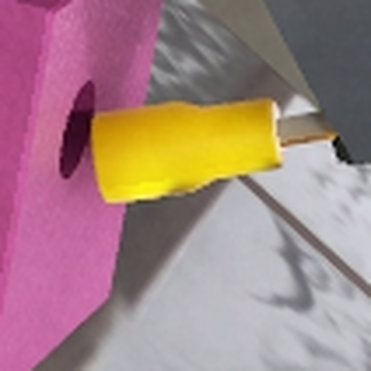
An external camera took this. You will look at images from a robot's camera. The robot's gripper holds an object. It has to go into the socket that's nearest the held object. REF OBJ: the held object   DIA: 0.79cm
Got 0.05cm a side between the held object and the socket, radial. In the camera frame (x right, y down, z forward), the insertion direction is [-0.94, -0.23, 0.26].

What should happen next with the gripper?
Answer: Swing the object's tail end 22.9° down in the image and 2.8° toward the camera, pivoting on its leading end. Move the object 1.9 mm up in the image. Then slide it straight in.
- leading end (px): (101, 158)
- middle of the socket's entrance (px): (77, 130)
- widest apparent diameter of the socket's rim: 102 px
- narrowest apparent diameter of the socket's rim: 25 px
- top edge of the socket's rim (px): (90, 80)
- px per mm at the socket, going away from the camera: 2.8
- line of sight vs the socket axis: 75.8°
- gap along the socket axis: 2.7 mm
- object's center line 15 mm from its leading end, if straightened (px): (263, 202)
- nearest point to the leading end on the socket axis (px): (106, 137)
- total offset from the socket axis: 1.9 mm
